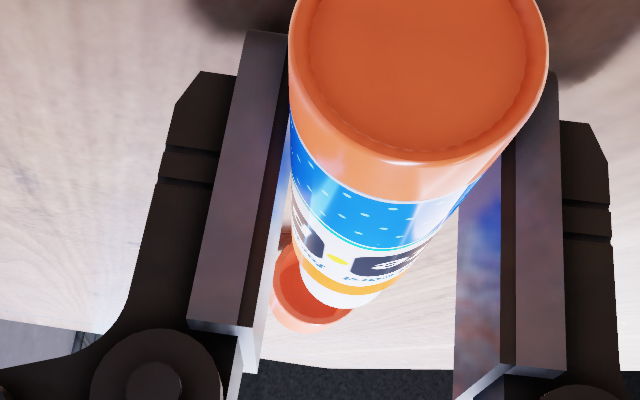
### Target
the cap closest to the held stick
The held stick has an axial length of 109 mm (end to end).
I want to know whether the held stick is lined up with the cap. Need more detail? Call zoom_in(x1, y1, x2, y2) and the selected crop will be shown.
zoom_in(210, 110, 450, 350)
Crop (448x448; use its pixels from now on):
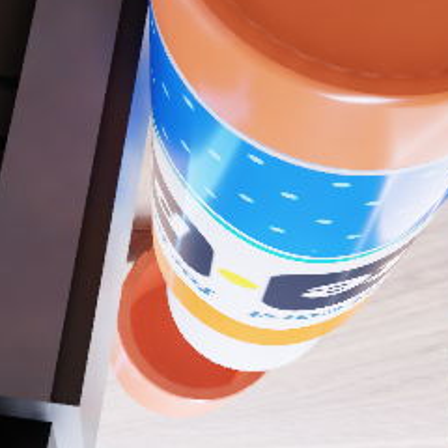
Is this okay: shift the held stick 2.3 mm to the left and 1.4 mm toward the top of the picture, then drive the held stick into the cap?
No. Tilt the held stick's tail end 4.3° to the right, pivoting on its leading end. Then make that move, and push it straight in.
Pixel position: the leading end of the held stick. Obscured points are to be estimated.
(251,286)
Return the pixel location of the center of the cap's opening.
(202,315)
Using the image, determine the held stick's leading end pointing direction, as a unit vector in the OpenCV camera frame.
[-0.03, 0.26, 0.96]
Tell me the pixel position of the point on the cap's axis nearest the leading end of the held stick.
(233,274)
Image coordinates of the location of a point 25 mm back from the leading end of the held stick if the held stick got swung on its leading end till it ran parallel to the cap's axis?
(284,248)
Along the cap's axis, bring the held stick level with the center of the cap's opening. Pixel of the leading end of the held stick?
(218,324)
